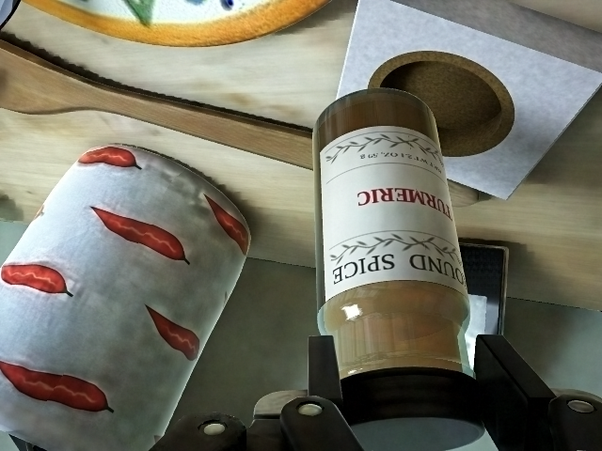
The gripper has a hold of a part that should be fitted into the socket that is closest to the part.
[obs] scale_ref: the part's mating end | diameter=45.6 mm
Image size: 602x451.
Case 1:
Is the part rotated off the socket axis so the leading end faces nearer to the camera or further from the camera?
further

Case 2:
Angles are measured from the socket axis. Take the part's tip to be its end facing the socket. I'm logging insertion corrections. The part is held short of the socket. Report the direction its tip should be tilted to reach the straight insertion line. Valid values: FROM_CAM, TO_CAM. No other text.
TO_CAM

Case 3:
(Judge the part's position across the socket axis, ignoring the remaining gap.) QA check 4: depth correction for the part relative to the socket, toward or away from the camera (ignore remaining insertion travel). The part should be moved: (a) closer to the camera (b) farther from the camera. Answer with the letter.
a

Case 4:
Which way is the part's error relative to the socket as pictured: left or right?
Left

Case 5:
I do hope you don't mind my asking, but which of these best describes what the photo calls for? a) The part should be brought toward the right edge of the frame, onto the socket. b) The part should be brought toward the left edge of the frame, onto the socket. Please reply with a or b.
a

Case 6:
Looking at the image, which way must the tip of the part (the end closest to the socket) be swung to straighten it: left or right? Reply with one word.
right

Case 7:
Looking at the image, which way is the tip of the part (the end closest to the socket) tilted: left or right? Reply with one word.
left

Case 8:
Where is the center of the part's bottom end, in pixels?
(373, 129)

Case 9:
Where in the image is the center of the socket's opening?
(437, 108)

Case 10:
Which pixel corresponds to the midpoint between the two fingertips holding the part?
(402, 365)

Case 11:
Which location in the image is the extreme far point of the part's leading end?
(363, 167)

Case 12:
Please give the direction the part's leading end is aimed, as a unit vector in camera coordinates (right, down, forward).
[-0.01, -0.83, 0.55]

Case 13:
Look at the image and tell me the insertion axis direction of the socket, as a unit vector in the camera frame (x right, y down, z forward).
[0.35, -0.82, 0.45]

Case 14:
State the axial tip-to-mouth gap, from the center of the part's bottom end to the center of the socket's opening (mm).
17.2

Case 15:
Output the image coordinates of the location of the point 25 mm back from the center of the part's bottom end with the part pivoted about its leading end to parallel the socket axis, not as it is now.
(352, 181)

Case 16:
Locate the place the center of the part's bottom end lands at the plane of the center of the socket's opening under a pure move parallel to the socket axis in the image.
(386, 96)
